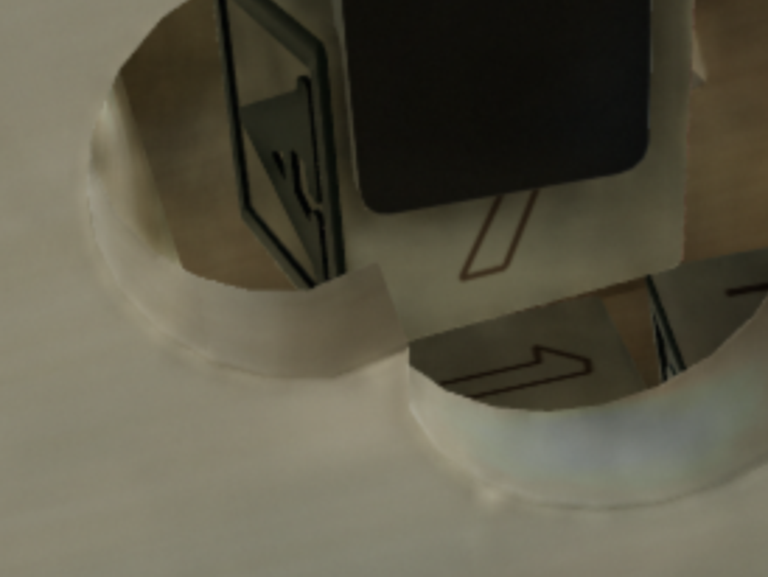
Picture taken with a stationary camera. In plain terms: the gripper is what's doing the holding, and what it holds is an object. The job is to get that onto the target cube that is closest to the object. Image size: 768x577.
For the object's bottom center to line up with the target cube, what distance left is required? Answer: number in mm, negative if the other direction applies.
0
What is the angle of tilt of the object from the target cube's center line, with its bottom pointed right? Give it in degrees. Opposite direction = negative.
-8
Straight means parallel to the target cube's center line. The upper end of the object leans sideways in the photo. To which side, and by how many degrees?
Right, 8°
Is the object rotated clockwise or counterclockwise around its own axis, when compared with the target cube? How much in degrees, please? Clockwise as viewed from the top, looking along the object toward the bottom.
Counterclockwise, 16°
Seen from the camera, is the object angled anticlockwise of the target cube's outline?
Yes
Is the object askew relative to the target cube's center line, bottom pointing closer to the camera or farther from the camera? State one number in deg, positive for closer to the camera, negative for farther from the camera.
-1
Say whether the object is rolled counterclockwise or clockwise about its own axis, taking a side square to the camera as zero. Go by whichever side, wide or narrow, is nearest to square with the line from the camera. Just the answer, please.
Counterclockwise
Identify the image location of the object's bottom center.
(443, 243)
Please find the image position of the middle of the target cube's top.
(480, 398)
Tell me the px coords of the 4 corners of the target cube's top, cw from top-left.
(317, 352), (600, 288), (687, 455), (347, 520)
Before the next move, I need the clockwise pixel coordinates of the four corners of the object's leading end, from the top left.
(238, 221), (521, 142), (688, 269), (348, 363)
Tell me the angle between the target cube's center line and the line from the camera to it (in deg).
55°
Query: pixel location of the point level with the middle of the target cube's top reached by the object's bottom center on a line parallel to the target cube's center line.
(477, 397)
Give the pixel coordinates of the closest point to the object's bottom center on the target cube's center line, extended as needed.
(446, 243)
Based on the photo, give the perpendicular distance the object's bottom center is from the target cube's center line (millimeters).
0 mm
